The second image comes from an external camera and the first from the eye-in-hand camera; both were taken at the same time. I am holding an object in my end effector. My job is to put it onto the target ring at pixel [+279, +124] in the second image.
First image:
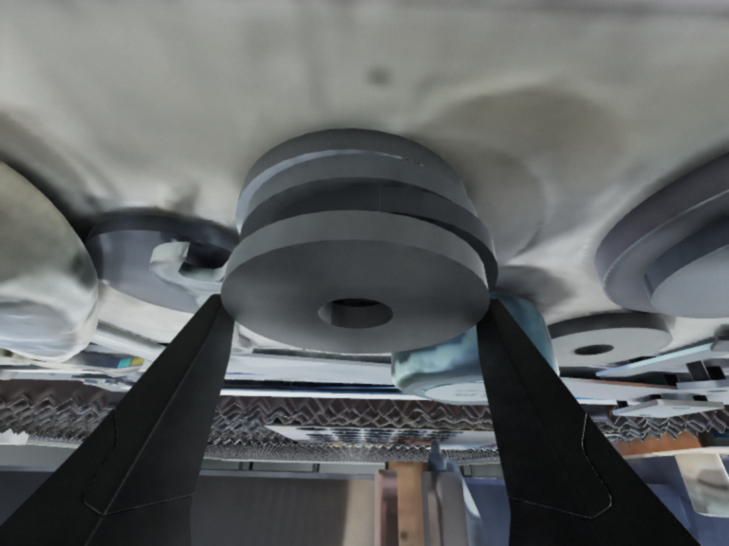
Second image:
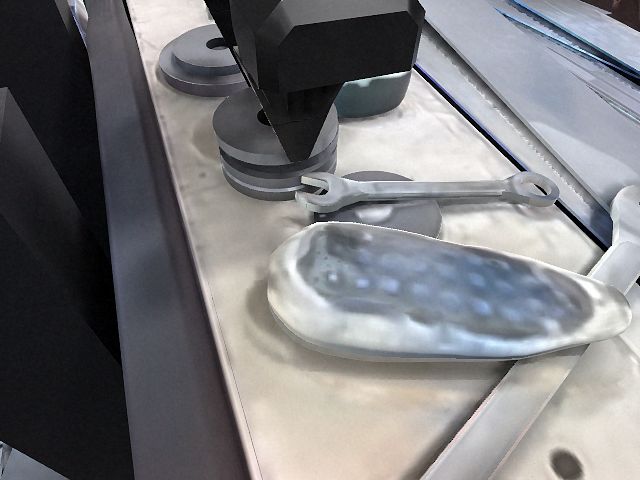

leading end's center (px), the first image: x=356, y=291
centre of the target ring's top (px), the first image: x=373, y=287
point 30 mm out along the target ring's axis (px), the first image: x=372, y=386
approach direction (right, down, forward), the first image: [0.02, -0.87, 0.50]
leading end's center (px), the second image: x=276, y=126
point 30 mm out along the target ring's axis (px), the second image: x=275, y=80
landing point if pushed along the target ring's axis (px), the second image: x=276, y=130
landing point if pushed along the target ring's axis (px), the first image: x=356, y=282

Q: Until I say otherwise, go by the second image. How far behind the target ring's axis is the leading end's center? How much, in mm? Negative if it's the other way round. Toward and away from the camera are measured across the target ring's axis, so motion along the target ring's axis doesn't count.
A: -6

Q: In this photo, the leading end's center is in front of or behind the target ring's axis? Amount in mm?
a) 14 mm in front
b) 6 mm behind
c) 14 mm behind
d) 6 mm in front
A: d

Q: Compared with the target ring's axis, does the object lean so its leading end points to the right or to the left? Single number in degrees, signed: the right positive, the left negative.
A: 1

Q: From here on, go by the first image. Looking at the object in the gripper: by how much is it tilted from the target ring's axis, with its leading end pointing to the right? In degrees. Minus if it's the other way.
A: -1

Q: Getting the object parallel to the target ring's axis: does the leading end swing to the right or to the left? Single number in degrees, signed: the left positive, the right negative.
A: -1

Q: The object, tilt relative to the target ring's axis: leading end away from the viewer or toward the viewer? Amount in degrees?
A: away, 1°

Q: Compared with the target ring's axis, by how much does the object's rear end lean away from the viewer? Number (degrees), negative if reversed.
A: -1
